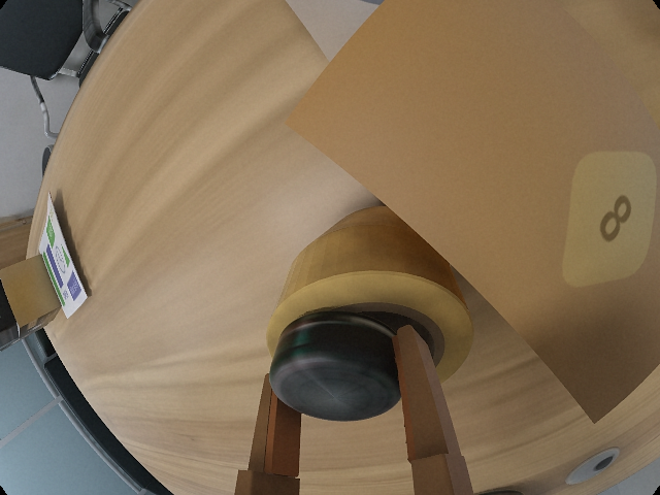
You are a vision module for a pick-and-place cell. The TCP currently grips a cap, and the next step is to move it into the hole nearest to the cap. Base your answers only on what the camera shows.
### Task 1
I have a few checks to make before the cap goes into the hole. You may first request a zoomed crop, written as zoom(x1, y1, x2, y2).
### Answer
zoom(200, 145, 550, 495)
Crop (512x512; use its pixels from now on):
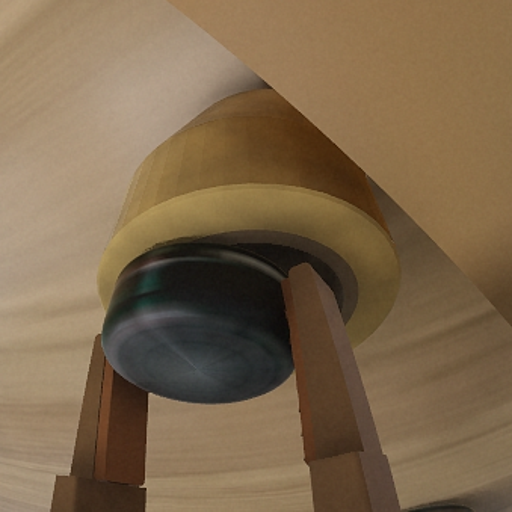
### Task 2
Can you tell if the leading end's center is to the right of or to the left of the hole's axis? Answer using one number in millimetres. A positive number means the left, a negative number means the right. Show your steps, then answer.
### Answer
Leading end at (205,306), hole at (249,310)
Gap along the axis ≈ 1.7 mm
Pushed straight in, it lands at (206,300)
Its miss has a component of 43.9 px to the left
Scale that way ≈ 4.38 px/mm
Offset = 43.9 / 4.38 = 10.0 mm
Answer: +10.0
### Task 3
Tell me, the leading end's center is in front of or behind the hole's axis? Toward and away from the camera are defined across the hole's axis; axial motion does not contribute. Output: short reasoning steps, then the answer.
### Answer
Leading end at (205,306), hole at (249,310)
Gap along the axis ≈ 1.7 mm
Pushed straight in, it lands at (206,300)
Its miss has a component of 8.8 px toward the viewer
Scale that way ≈ 2.62 px/mm
Offset = 8.8 / 2.62 = 3.4 mm
Answer: in front
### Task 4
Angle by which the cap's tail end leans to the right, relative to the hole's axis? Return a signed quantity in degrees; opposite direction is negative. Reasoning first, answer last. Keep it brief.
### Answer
Leading end at (205,306)
10 mm back along its center line: (201,343)
If it were straight, that would be at (202,343)
The difference has a component of 0.8 px to the left
At about 4.83 px/mm, that's 0.8 / 4.83 = 0.2 mm
Its tail end leans asin(0.2 / 10) = 1° that way, so its leading end points to the right
Answer: -1
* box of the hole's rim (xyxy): [155, 242, 343, 357]
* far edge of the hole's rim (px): (244,357)
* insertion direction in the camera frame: [0.09, -0.51, 0.86]
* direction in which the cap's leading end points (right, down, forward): [0.11, -0.50, 0.86]
